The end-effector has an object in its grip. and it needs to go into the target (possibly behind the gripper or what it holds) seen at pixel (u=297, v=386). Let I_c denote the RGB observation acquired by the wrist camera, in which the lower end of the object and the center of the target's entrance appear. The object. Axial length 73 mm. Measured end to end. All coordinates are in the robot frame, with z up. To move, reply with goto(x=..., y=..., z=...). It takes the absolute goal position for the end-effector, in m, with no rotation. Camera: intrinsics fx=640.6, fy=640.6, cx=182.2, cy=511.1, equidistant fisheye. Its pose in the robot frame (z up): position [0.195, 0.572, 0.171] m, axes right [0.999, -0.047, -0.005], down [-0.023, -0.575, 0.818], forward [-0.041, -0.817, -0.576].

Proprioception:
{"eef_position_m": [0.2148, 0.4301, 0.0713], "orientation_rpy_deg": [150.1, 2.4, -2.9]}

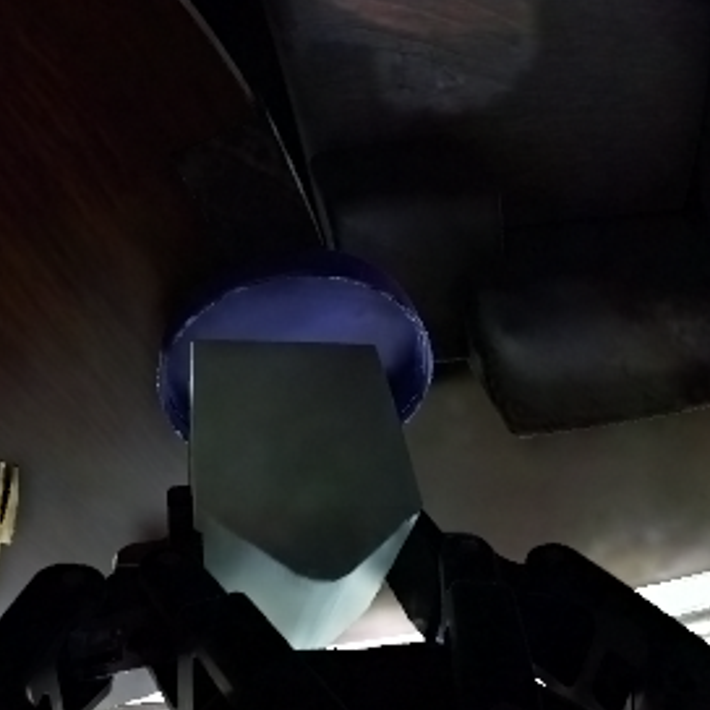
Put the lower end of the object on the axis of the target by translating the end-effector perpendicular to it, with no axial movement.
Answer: goto(x=0.2252, y=0.4167, z=0.0713)
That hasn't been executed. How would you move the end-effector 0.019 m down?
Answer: goto(x=0.2148, y=0.4301, z=0.0523)
